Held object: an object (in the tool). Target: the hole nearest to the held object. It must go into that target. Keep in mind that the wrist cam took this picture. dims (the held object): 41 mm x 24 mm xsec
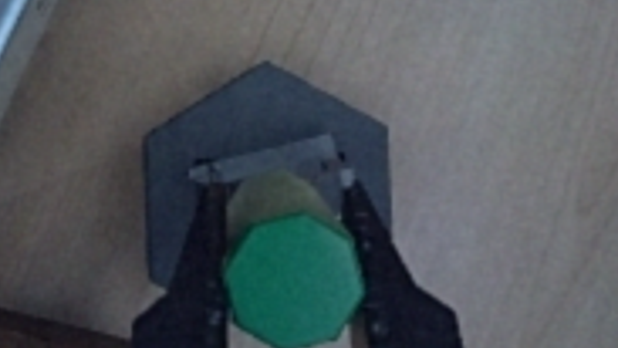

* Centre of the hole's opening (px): (272, 202)
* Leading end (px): (268, 191)
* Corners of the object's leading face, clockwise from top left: (185, 167), (330, 131), (351, 215), (207, 252)
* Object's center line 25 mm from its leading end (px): (272, 203)
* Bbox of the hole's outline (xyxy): [193, 152, 348, 253]
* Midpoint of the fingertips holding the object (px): (281, 186)
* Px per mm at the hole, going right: 3.5
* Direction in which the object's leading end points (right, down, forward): [-0.02, -0.01, 1.00]

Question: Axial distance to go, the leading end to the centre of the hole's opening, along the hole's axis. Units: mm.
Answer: Can't tell exactly from nearly end-on: roughly 0 to 15 mm. A side view would settle it.
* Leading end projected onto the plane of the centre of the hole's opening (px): (265, 190)

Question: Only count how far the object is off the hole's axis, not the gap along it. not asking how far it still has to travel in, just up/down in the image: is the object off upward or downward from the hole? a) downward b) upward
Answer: b

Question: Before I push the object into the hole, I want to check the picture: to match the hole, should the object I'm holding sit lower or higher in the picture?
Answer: lower

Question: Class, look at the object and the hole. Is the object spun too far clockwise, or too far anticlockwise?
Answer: anticlockwise

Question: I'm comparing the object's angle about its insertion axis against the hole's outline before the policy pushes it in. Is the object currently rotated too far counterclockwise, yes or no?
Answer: Yes.

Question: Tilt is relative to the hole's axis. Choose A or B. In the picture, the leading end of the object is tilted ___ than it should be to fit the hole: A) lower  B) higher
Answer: B

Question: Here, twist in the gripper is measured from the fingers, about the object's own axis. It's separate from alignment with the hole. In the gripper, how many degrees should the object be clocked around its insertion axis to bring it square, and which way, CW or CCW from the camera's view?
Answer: 12.9° CW

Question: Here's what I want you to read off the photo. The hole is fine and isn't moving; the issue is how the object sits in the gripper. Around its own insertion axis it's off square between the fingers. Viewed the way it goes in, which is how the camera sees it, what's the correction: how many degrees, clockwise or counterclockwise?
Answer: 12.9 degrees clockwise
